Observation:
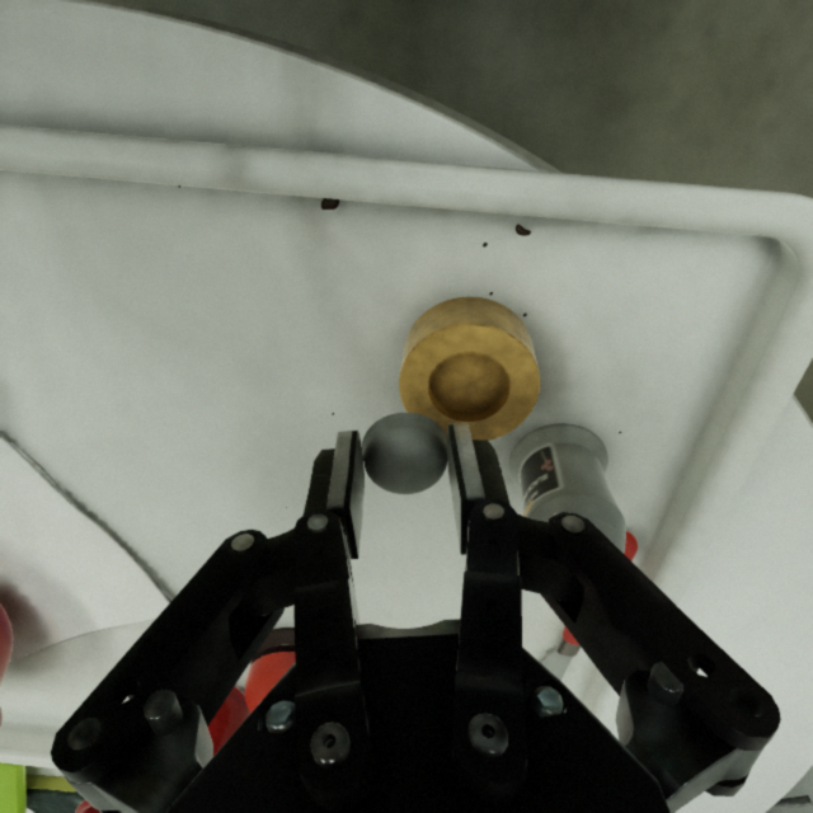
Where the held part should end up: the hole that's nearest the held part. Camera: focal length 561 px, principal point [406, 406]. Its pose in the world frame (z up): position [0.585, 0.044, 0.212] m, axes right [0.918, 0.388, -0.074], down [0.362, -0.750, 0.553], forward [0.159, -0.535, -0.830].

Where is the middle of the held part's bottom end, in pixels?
[405, 448]
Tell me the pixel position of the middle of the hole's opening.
[468, 388]
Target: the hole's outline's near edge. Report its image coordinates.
[471, 352]
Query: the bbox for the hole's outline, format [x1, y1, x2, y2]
[428, 352, 510, 421]
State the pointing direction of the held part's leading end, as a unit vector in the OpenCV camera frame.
[-0.03, -0.55, 0.84]
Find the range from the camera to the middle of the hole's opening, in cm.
21.4 cm
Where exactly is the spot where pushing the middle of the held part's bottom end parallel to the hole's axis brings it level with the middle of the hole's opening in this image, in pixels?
[411, 401]
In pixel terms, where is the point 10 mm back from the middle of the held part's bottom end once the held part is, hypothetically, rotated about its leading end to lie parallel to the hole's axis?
[402, 467]
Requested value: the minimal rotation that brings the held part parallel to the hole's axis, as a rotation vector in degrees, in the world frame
[3, -5, 0]
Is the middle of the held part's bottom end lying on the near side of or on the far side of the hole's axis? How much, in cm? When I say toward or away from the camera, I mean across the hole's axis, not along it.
Far side, 0.73 cm
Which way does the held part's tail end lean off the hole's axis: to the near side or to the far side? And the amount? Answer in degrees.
Near side, 0.6°
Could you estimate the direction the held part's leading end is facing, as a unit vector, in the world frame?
[-0.09, -0.05, -0.99]
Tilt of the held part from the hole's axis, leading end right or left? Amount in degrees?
Left, 5.8°
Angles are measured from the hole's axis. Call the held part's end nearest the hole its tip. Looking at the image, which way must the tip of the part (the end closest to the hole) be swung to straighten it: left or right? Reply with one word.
right
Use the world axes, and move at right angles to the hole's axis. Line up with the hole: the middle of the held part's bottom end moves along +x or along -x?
+x
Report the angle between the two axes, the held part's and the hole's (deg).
5.8°
